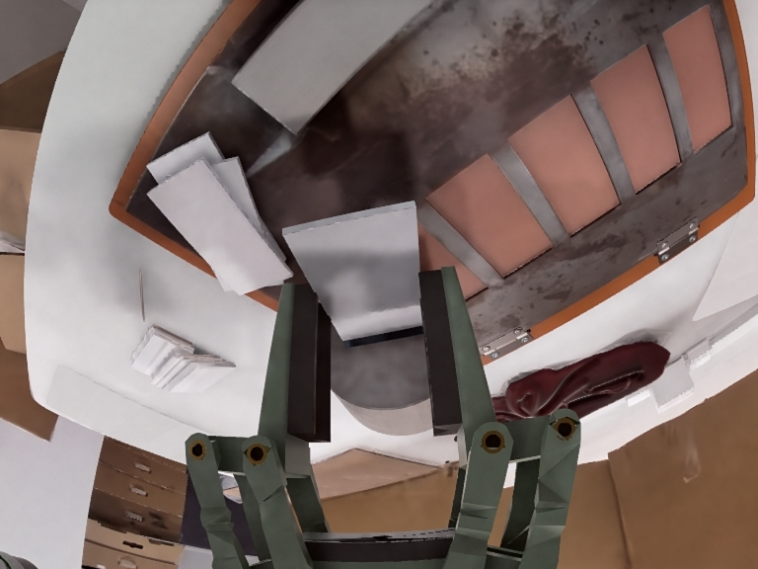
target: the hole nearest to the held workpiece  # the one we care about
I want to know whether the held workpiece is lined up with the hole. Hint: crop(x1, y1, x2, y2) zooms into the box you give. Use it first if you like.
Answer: crop(220, 130, 510, 420)
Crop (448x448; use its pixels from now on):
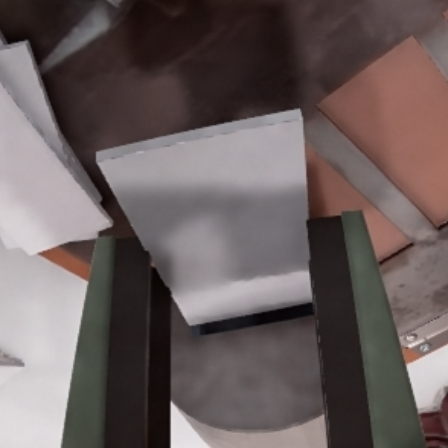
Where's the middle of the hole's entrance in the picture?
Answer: (262, 317)
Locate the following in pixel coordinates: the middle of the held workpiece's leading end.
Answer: (250, 310)
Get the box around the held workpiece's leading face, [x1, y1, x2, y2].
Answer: [188, 294, 312, 325]
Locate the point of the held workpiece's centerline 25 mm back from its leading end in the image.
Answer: (238, 270)
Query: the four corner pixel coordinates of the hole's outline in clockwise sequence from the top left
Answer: (199, 322), (326, 298), (328, 311), (200, 335)
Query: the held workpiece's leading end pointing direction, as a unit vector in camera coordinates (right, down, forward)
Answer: [0.12, 0.49, 0.86]
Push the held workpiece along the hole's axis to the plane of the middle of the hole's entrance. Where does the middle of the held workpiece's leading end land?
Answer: (254, 320)
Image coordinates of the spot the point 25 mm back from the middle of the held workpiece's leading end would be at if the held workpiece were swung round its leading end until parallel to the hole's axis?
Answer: (227, 253)
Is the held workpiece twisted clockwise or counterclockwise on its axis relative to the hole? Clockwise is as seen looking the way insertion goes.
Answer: counterclockwise
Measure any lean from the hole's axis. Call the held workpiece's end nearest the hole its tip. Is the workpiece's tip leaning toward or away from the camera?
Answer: It's leaning away from the camera.
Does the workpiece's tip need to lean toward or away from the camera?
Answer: It needs to lean toward the camera.
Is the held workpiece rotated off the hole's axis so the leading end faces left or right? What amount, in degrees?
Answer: 2.3 degrees left
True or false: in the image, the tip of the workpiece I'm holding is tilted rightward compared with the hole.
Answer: False
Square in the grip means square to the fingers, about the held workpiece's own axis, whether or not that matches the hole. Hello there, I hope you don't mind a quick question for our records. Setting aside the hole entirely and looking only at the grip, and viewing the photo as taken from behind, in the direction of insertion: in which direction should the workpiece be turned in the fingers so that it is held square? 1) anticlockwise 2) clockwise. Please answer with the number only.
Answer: 2
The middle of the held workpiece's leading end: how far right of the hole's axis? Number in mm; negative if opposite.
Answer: -3
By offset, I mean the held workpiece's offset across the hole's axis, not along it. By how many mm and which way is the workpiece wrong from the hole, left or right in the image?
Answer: 3 mm left
